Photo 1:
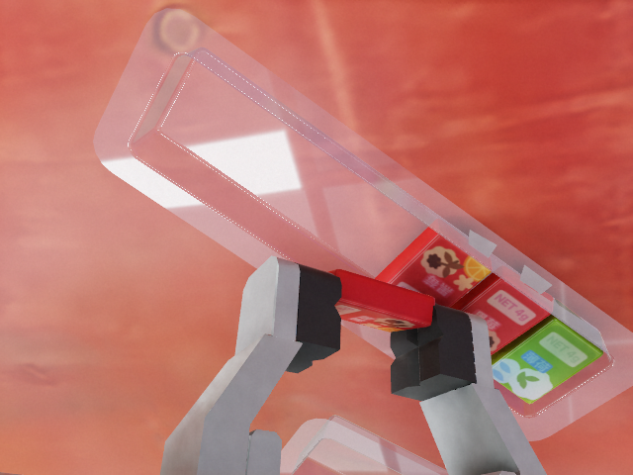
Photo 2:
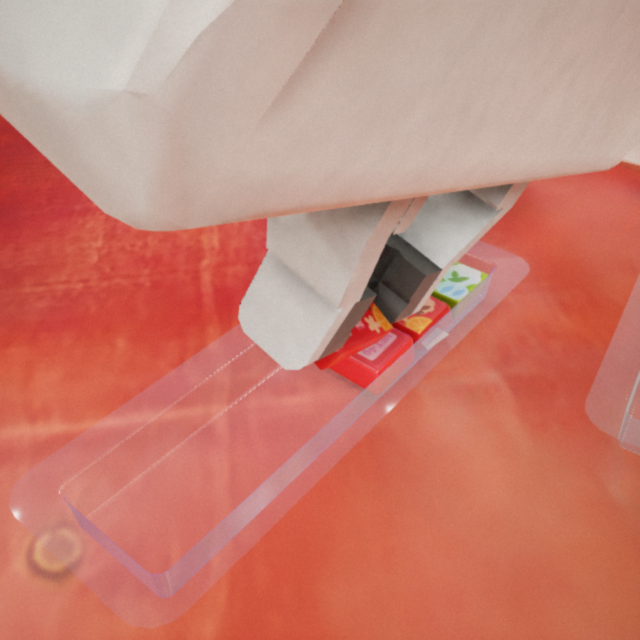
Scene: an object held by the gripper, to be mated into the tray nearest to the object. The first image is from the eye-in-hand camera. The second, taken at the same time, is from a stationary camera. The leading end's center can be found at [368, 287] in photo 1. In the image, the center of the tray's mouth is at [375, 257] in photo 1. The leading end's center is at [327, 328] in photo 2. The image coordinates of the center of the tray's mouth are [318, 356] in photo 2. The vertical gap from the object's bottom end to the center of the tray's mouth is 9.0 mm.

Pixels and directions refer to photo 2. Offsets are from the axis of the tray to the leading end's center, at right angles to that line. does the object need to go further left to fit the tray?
yes

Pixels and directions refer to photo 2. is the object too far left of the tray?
no

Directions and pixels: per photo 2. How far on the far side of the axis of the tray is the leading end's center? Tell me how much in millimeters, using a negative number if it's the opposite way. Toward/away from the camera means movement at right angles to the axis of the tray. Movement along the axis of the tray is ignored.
0

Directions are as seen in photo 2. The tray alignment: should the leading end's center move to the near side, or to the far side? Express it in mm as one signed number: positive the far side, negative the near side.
0

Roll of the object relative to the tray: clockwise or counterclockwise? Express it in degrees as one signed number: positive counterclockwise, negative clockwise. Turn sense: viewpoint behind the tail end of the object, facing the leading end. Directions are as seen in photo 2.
-1.4

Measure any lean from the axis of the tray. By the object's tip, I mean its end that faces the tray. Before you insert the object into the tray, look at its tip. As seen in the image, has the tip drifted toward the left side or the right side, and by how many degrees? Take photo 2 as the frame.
The left side, 37.5 degrees

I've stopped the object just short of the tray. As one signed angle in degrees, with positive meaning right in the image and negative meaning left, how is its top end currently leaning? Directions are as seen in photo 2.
37.5°

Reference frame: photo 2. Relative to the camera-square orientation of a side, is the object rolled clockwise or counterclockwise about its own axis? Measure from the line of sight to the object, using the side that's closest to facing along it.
Clockwise

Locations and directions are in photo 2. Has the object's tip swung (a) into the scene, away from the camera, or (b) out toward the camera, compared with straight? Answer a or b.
a

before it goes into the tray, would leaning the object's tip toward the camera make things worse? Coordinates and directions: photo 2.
no

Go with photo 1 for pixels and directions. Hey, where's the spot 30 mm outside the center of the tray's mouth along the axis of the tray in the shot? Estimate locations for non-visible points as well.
[355, 345]

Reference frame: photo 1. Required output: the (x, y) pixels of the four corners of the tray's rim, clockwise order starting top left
[179, 50], [617, 362], [528, 419], [127, 150]

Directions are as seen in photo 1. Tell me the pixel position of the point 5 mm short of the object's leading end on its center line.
[365, 309]

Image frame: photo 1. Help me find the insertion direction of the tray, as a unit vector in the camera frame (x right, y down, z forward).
[0.21, -0.54, 0.82]

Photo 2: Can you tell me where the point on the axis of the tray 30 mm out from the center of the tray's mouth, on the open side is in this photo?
[320, 247]

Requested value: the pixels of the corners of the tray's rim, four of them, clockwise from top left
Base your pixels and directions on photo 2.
[56, 490], [410, 230], [498, 265], [157, 580]

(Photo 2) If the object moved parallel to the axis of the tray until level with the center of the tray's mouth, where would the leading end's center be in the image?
[326, 358]

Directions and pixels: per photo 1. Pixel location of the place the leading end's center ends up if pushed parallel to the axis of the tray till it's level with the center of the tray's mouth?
[374, 264]
